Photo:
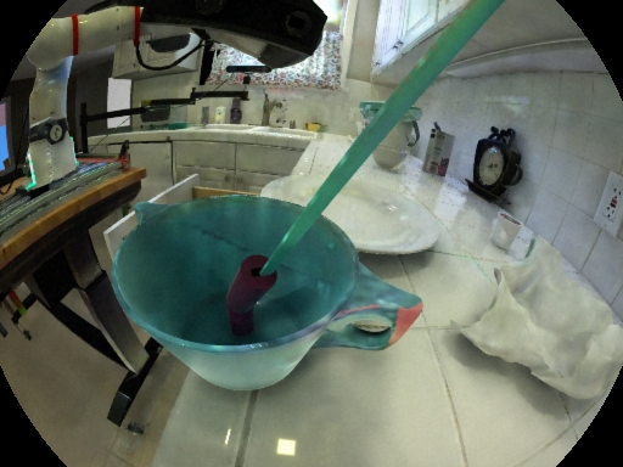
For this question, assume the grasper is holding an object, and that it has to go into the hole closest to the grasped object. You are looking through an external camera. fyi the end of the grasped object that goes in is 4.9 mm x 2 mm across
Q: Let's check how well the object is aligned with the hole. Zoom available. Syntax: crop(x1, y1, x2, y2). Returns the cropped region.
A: crop(200, 180, 330, 310)
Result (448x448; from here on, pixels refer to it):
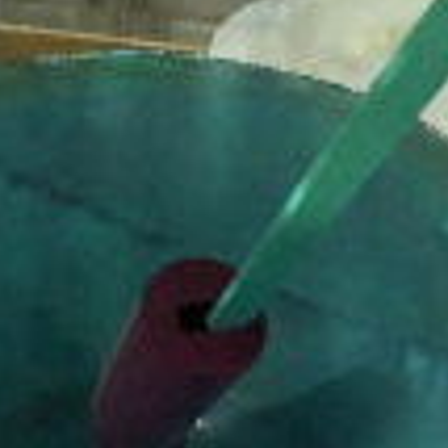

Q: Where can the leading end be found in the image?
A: (227, 322)

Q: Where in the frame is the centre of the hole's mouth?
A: (206, 316)

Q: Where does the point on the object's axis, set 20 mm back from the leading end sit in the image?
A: (301, 231)

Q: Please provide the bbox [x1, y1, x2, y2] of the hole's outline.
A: [176, 300, 235, 332]

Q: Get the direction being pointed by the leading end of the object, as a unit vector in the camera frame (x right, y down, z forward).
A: [-0.46, 0.51, 0.73]

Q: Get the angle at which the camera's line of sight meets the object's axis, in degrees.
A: 28

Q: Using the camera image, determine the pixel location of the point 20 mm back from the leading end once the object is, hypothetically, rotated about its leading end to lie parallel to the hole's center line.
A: (301, 228)

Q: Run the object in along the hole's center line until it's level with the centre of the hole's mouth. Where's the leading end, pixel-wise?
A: (220, 331)

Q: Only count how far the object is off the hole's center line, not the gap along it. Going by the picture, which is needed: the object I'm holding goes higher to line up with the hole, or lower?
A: higher

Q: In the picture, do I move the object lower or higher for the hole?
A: Move it higher in the picture.

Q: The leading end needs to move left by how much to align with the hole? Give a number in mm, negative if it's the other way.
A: 1.8

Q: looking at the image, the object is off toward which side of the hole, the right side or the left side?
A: the right side
